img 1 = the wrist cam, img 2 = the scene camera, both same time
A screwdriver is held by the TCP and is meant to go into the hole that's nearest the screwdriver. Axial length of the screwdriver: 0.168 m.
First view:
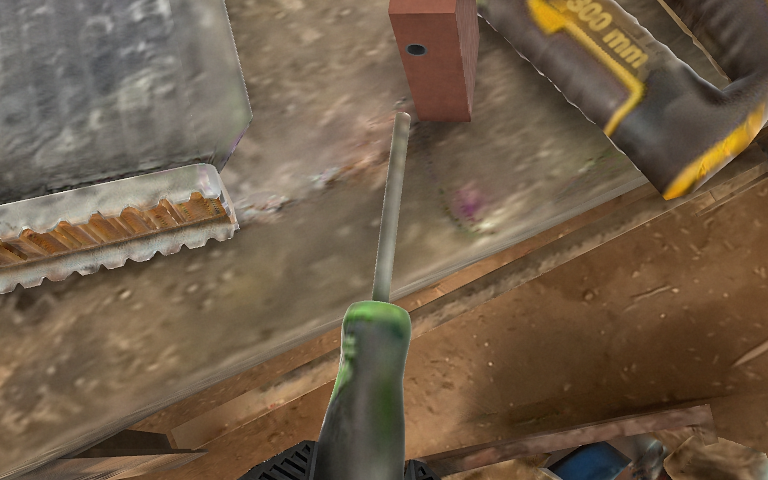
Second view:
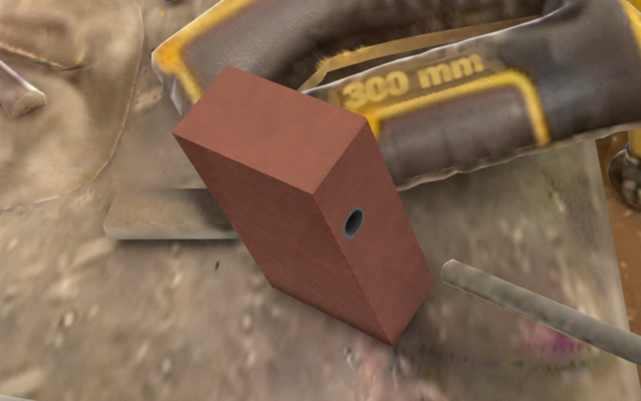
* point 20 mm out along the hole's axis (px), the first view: [409, 98]
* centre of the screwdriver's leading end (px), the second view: [446, 269]
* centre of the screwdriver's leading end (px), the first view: [403, 115]
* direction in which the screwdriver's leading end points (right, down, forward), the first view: [0.14, -0.94, 0.32]
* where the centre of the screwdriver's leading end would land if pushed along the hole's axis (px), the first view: [412, 49]
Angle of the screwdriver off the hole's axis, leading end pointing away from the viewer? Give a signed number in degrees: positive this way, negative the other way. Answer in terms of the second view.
1.3
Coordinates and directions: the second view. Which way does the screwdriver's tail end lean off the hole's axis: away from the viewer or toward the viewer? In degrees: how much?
1.3° toward
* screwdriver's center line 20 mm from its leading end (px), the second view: [524, 304]
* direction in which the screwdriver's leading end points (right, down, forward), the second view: [-0.77, -0.34, 0.55]
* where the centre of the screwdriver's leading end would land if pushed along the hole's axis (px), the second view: [349, 226]
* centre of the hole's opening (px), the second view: [353, 223]
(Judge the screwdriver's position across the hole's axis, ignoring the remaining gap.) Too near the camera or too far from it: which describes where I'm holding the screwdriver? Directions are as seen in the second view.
Too near the camera.
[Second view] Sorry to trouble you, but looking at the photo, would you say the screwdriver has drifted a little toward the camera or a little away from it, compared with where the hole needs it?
toward
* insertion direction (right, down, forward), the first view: [0.13, -0.94, 0.31]
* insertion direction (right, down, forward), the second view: [-0.78, -0.34, 0.53]
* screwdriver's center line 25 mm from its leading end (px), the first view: [393, 179]
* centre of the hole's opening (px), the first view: [416, 49]
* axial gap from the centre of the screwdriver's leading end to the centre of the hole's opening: 27.1 mm
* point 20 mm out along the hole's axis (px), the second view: [423, 254]
